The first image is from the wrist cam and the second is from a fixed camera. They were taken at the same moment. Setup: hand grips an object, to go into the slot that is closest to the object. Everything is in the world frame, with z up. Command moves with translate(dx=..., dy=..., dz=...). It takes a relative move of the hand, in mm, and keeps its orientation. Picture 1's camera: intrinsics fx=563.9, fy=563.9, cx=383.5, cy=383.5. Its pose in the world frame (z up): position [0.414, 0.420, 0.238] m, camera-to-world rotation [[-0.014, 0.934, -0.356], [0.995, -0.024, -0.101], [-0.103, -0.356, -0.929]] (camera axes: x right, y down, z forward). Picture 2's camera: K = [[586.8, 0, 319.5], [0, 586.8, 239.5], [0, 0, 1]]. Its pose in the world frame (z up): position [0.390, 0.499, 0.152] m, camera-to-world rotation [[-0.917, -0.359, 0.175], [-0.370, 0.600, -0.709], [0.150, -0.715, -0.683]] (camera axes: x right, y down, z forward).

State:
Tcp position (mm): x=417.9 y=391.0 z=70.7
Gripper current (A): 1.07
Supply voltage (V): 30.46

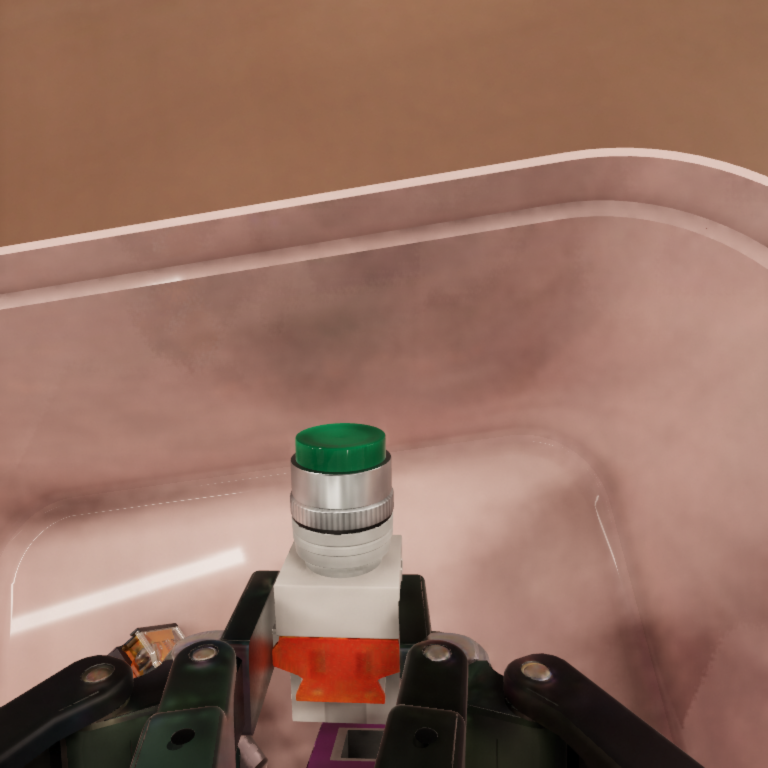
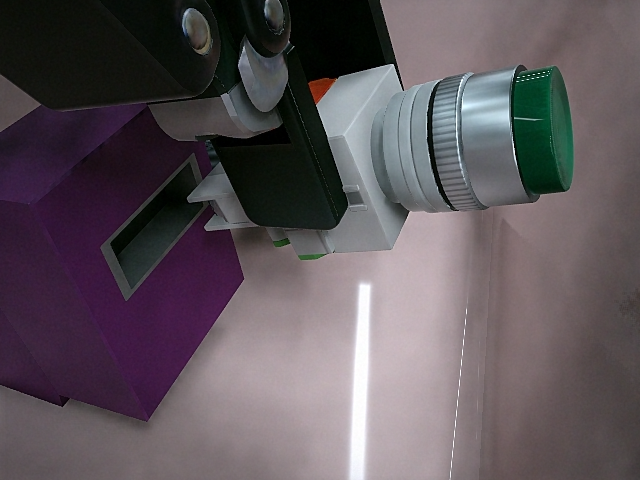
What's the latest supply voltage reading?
30.46 V

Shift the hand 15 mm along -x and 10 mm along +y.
translate(dx=-15.0, dy=10.0, dz=0.0)

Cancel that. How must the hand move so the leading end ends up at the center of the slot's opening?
translate(dx=9.7, dy=15.3, dz=-7.5)
